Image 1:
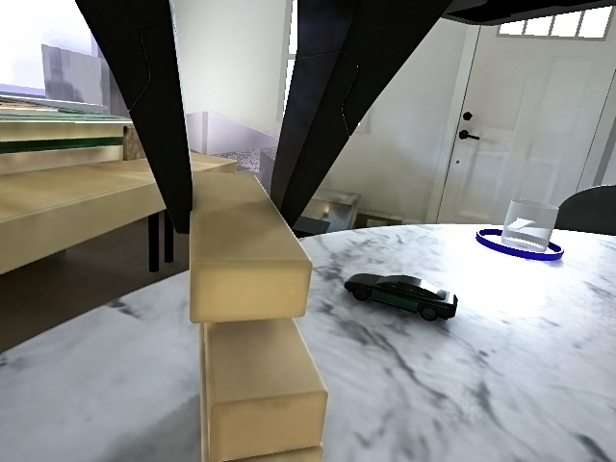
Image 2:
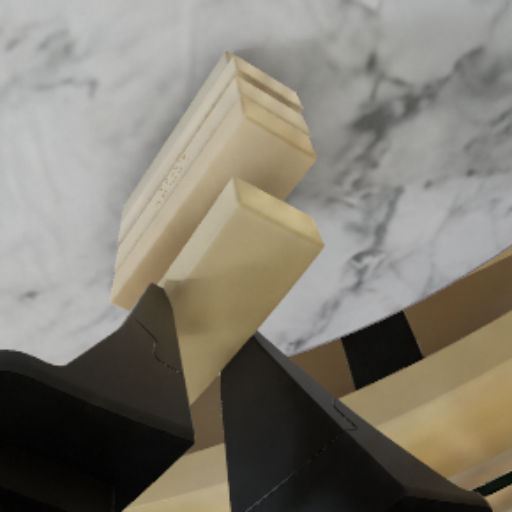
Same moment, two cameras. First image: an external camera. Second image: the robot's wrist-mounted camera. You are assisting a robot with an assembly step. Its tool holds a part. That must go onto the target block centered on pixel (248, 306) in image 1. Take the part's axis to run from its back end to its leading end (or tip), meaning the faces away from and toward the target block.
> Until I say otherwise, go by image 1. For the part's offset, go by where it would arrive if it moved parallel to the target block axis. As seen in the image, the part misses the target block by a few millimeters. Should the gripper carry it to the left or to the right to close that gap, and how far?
To the right, 6 mm
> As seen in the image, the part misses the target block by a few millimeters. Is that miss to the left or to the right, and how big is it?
To the left, 6 mm
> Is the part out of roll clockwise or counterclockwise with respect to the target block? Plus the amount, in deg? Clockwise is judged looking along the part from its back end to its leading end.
1° counterclockwise
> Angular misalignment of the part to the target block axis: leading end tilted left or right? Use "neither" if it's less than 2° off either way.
neither
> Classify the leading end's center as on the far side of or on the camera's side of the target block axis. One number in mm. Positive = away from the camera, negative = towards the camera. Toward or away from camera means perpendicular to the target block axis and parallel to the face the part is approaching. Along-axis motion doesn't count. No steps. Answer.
11
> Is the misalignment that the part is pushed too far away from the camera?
Yes
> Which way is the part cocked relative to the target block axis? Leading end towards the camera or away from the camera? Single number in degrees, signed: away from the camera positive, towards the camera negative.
4
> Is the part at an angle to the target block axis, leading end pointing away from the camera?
Yes
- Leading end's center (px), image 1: [231, 247]
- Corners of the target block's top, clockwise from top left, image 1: [202, 258], [267, 257], [332, 392], [209, 408]
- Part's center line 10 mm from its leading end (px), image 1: [234, 216]
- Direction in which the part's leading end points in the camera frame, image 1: [-0.13, 0.93, 0.35]
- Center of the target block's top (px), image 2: [205, 238]
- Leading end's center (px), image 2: [195, 303]
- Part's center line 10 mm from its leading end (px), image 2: [196, 327]
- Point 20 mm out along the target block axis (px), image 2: [207, 284]
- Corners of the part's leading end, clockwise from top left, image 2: [232, 173], [314, 216], [166, 399], [94, 370]
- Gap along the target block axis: 13 mm
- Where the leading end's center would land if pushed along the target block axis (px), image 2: [195, 273]
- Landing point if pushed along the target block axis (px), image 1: [230, 287]
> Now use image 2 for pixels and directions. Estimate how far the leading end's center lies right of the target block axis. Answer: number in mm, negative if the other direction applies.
-3
